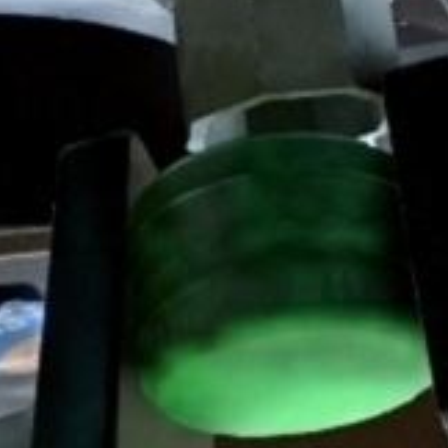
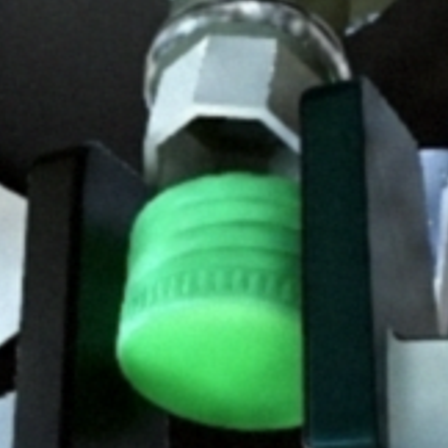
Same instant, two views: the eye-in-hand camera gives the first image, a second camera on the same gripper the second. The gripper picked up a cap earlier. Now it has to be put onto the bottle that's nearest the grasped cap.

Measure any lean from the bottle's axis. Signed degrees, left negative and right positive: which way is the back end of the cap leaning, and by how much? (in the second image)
+3°
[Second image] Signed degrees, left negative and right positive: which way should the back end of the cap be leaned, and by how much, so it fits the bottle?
-3°
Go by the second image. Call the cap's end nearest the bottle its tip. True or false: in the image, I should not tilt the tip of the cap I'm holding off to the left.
True
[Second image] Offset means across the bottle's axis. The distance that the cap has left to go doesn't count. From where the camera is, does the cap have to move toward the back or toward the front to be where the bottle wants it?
front
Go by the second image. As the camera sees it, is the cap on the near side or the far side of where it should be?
the far side
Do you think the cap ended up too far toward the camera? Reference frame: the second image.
No
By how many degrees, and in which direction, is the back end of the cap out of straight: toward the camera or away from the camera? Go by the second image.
12°, away from the camera
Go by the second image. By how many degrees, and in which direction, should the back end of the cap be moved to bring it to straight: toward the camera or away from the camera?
12°, toward the camera
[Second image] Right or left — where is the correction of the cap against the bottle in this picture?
Left
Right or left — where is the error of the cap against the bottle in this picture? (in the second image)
Right
